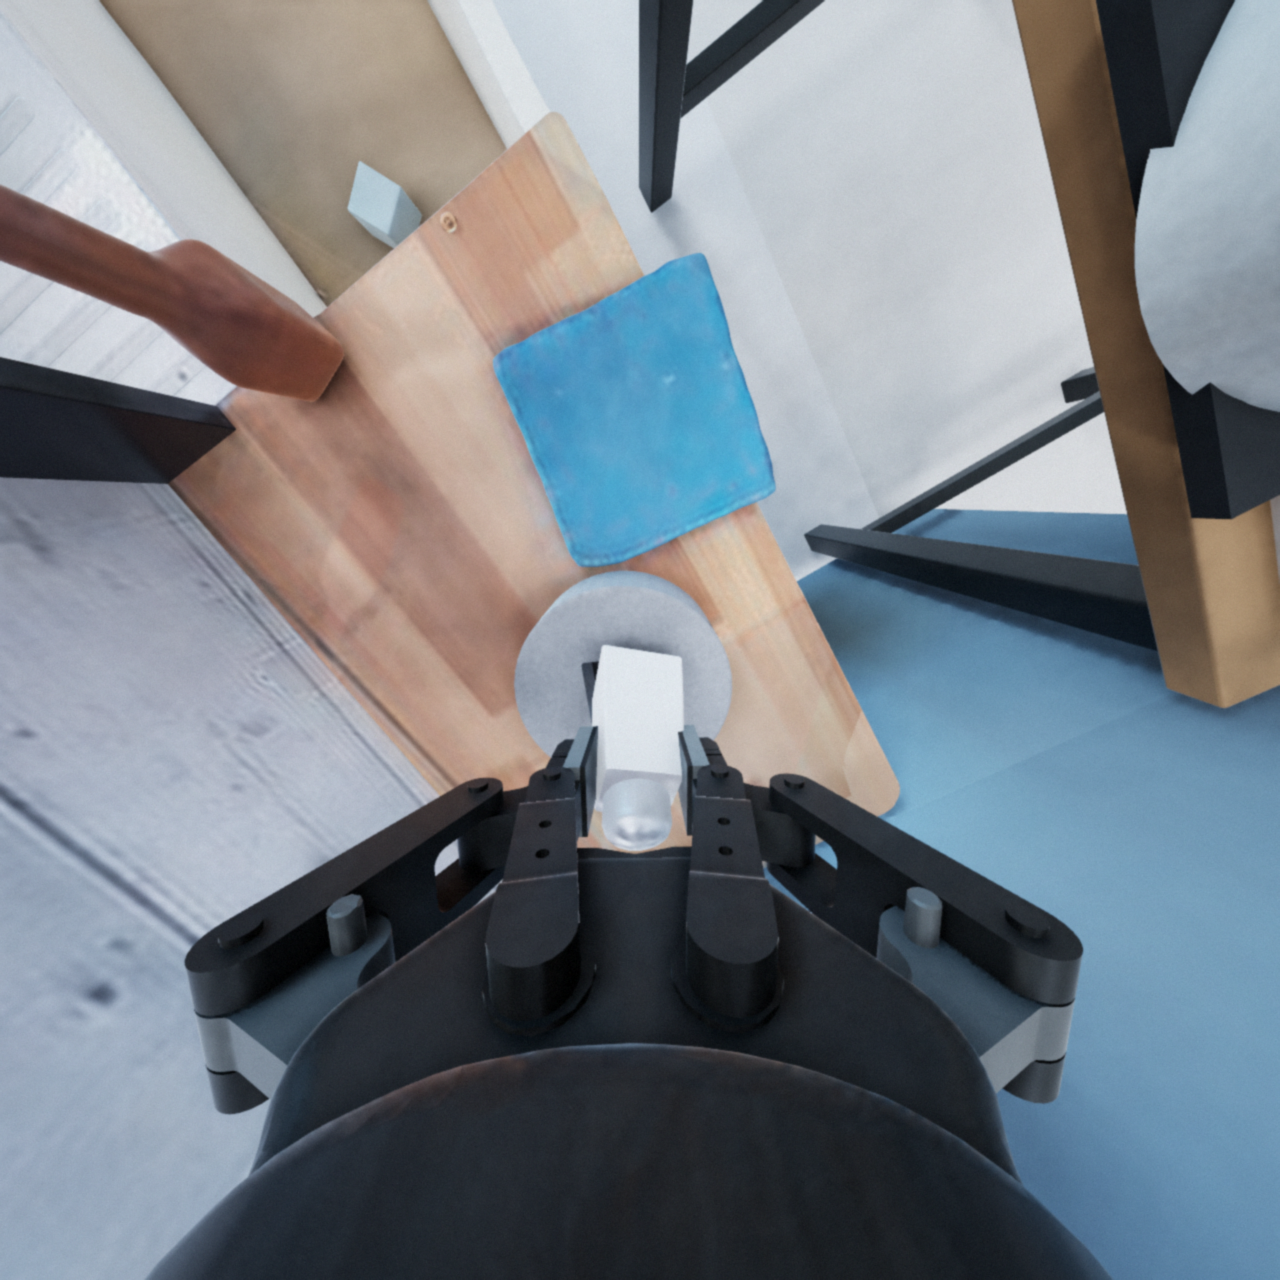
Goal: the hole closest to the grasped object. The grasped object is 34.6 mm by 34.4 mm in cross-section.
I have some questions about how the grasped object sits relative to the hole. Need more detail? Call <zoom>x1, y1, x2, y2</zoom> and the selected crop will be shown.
<zoom>500, 630, 830, 960</zoom>
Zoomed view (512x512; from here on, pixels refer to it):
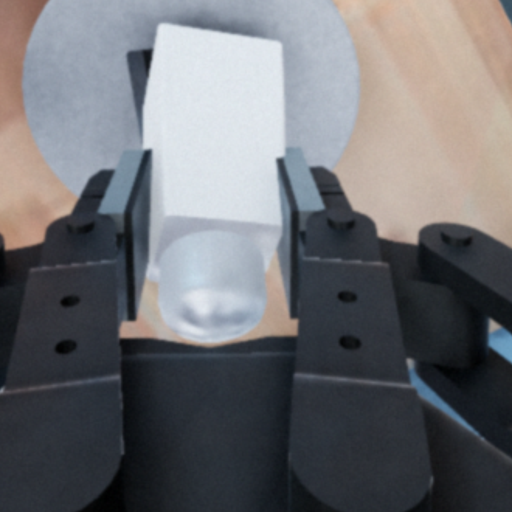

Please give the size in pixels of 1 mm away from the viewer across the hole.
2.9

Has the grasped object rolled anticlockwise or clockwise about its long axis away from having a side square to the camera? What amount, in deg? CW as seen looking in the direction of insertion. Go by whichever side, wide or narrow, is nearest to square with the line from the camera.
Clockwise, 11°

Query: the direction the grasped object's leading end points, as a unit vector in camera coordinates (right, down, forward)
[-0.01, -0.60, 0.80]

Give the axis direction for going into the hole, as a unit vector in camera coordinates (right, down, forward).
[0.00, -0.32, 0.95]

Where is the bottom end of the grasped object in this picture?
[209, 77]

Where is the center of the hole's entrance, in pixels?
[191, 98]

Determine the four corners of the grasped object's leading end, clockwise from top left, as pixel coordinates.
[158, 21], [283, 39], [254, 125], [142, 111]

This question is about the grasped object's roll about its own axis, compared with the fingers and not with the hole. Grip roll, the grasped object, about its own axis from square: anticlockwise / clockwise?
Clockwise

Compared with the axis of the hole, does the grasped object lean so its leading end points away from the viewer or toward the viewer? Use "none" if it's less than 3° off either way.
Toward

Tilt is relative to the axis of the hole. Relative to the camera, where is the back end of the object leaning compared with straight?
Away from the camera

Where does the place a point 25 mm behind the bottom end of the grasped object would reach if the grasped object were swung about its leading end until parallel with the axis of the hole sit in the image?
[208, 118]

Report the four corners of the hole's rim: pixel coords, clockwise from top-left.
[125, 51], [242, 38], [254, 143], [143, 154]

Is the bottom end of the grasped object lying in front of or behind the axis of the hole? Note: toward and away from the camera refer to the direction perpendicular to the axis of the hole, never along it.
In front

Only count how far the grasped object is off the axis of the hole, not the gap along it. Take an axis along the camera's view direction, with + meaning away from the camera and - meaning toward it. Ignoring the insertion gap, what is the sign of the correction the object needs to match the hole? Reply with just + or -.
+

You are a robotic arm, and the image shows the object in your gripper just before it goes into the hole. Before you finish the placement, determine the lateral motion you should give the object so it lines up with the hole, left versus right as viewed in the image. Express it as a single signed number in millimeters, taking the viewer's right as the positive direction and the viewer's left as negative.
-5 mm

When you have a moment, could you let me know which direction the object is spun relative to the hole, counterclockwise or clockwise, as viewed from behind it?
Clockwise

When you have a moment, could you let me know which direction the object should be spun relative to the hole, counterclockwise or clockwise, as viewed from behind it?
Counterclockwise

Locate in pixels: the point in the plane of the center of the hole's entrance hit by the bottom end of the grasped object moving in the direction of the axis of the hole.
[209, 63]

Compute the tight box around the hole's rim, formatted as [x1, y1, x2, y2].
[125, 38, 254, 154]

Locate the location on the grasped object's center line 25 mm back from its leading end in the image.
[209, 143]

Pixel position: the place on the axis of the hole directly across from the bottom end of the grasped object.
[190, 113]
